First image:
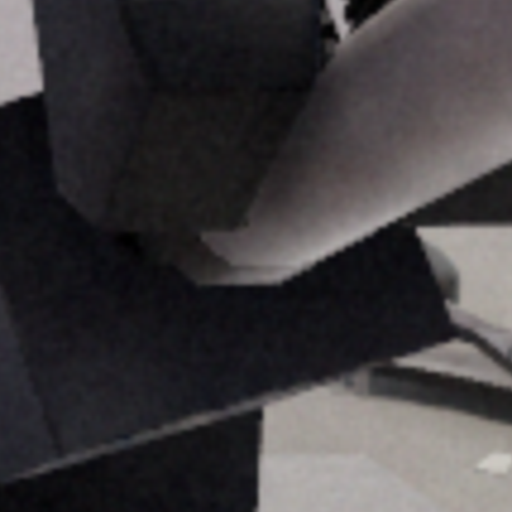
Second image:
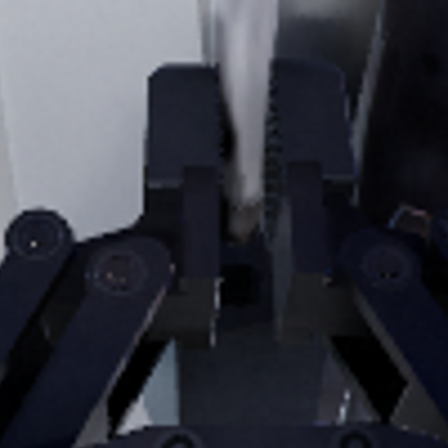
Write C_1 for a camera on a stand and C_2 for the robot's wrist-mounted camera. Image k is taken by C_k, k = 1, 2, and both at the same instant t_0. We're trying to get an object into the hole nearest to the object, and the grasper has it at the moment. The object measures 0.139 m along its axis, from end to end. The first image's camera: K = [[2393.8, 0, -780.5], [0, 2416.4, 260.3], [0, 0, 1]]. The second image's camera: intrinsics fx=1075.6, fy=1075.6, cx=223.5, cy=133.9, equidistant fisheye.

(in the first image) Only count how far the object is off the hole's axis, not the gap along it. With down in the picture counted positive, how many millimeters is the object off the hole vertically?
3.0 mm
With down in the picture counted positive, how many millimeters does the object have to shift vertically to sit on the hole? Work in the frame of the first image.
-3.0 mm
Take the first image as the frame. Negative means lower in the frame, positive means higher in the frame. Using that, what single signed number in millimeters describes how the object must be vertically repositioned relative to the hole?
+3.0 mm
